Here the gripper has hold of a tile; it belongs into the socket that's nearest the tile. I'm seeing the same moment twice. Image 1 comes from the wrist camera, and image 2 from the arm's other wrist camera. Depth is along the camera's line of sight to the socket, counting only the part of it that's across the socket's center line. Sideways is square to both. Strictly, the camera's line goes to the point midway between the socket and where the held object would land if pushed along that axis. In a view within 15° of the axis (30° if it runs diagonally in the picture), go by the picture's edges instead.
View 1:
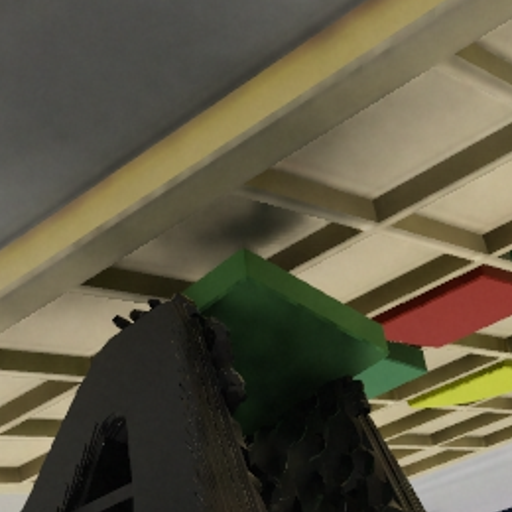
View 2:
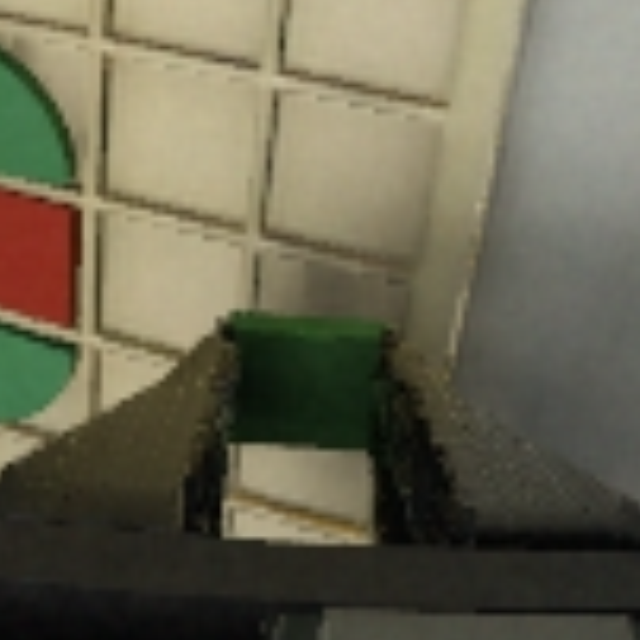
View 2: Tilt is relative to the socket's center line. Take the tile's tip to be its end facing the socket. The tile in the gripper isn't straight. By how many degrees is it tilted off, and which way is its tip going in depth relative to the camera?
1.7°, tip toward the camera

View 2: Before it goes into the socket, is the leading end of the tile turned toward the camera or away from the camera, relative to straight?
toward

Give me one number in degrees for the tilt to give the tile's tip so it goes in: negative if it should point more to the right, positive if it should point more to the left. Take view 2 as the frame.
-18.5°

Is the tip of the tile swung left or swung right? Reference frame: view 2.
It's swung left.

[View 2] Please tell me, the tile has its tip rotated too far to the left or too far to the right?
Too far to the left.
